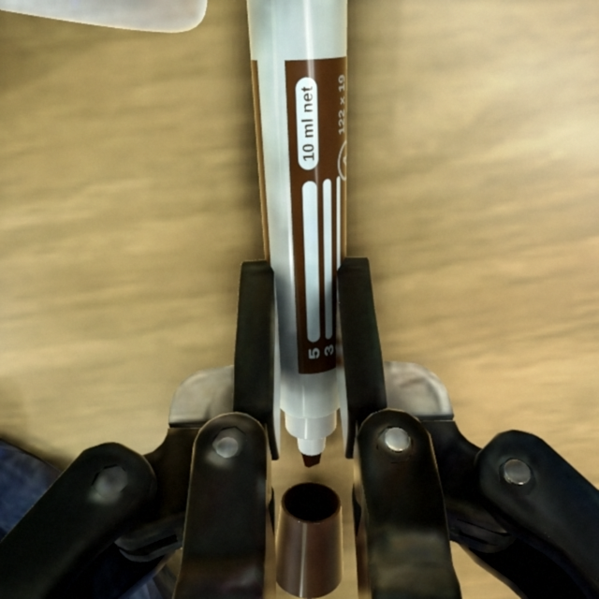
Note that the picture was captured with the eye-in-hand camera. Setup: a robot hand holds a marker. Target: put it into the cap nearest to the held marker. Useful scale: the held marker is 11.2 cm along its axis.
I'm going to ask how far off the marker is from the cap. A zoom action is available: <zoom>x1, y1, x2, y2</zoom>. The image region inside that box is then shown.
<zoom>180, 369, 410, 599</zoom>
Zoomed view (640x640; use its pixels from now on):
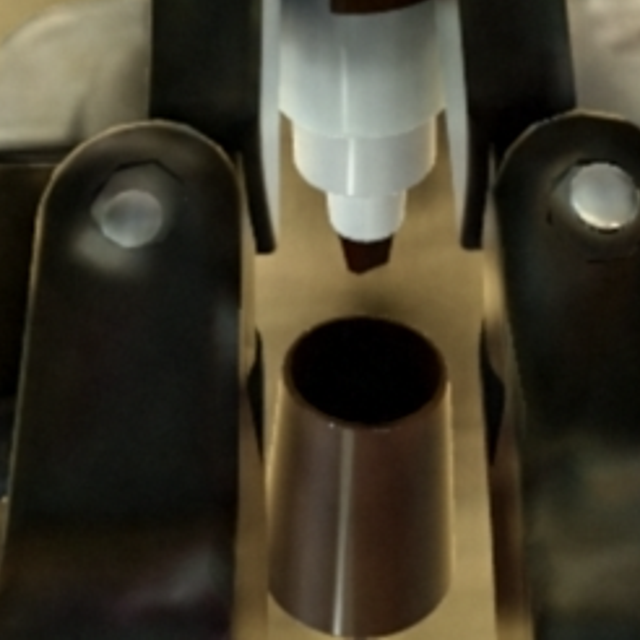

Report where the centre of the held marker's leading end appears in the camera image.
(372, 272)

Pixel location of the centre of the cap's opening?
(365, 368)

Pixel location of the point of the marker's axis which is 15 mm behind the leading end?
(367, 137)

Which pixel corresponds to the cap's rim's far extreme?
(367, 317)

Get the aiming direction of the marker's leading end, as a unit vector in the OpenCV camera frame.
[0.03, 0.91, 0.41]

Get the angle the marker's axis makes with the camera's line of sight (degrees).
50

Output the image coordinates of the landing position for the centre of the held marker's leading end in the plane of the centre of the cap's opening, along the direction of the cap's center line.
(368, 338)

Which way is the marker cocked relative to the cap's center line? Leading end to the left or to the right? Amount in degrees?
4° right

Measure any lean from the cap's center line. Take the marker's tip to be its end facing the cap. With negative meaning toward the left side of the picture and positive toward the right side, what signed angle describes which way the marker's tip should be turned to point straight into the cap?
-4°

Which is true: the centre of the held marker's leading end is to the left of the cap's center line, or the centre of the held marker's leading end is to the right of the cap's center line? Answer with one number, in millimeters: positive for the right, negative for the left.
0.2

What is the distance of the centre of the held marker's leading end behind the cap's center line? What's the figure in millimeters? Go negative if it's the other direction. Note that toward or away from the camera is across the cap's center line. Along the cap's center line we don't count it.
4.1

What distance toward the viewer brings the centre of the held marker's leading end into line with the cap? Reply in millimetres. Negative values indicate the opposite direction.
4.1
